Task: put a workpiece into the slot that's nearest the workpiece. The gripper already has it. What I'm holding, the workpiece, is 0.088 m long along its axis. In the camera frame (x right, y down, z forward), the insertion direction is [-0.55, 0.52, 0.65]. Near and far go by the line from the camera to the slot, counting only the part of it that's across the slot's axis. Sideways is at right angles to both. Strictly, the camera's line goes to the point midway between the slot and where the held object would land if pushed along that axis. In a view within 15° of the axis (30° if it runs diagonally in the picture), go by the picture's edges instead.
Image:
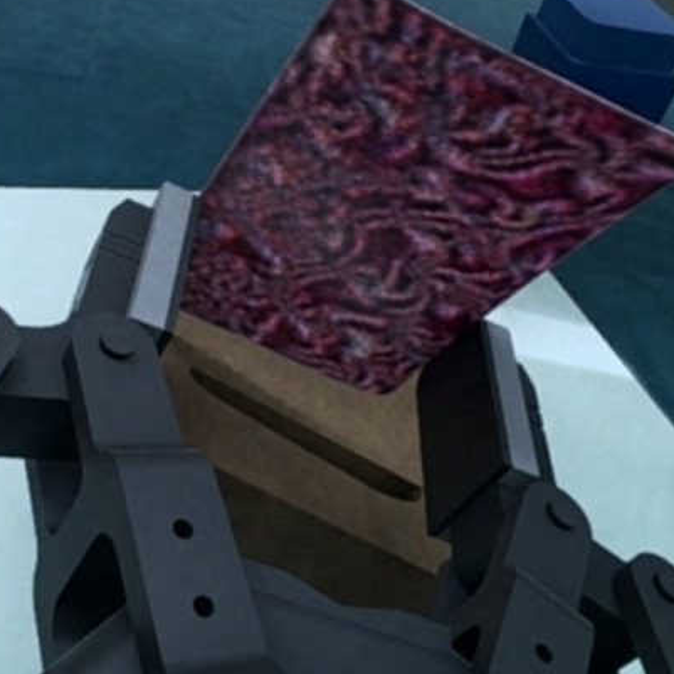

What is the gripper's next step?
Tilt the workpiece's rear end 13° to the far side, pivoting on its leading end. Move the workpiece 20.8 mm toward the bottom of the picture and 1.7 mm to the far side. Then push it straight in.

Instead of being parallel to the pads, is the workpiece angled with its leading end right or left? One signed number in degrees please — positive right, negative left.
0
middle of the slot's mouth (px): (310, 442)
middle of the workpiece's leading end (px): (267, 347)
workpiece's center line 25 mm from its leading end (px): (323, 291)
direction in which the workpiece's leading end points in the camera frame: [-0.39, 0.46, 0.80]
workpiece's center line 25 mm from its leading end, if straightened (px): (343, 283)
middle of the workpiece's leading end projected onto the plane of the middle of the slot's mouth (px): (245, 365)
